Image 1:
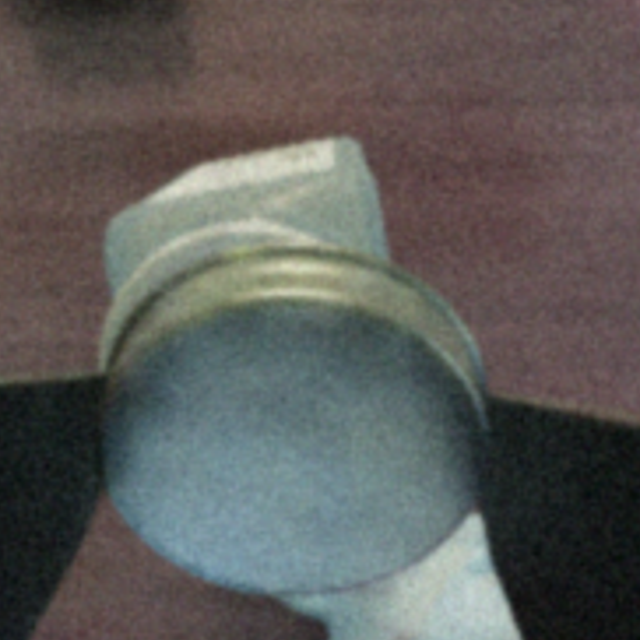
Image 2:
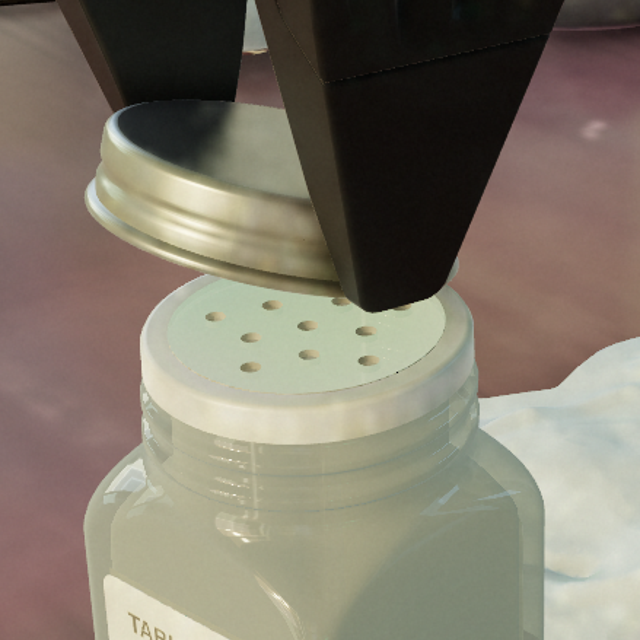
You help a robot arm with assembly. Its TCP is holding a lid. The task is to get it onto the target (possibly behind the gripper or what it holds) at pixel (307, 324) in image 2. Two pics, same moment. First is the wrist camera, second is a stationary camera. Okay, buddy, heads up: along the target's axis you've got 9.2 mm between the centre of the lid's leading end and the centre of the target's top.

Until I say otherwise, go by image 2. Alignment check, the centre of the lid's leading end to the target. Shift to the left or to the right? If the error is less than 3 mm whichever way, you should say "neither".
right

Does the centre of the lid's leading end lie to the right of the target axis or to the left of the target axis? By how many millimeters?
left, 4 mm

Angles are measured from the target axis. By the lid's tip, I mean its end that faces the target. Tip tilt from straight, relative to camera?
9° toward the camera.

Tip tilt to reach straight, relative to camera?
9° away from the camera.

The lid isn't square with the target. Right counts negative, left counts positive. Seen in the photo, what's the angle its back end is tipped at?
-13°

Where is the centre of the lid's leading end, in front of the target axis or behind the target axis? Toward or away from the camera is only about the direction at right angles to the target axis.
behind

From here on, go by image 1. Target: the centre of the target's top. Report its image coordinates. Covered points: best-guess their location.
x=246, y=382

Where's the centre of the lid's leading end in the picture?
x=295, y=408

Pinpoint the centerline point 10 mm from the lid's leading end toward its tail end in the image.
x=293, y=463

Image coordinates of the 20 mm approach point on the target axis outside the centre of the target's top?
x=229, y=443

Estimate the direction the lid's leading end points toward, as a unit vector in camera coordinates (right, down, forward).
[0.02, -0.57, 0.82]

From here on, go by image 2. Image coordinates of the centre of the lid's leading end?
x=270, y=235

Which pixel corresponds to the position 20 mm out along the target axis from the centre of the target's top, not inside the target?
x=299, y=169

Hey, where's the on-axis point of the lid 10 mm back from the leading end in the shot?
x=285, y=154

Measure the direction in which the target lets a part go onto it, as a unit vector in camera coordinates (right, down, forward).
[0.06, 0.89, 0.44]

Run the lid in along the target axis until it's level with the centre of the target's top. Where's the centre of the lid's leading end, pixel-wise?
x=274, y=304

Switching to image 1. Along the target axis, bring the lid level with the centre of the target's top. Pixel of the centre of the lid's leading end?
x=298, y=382

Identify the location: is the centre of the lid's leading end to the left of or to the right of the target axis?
right

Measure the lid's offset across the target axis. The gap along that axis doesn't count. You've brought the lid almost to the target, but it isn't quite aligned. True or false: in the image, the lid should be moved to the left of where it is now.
True
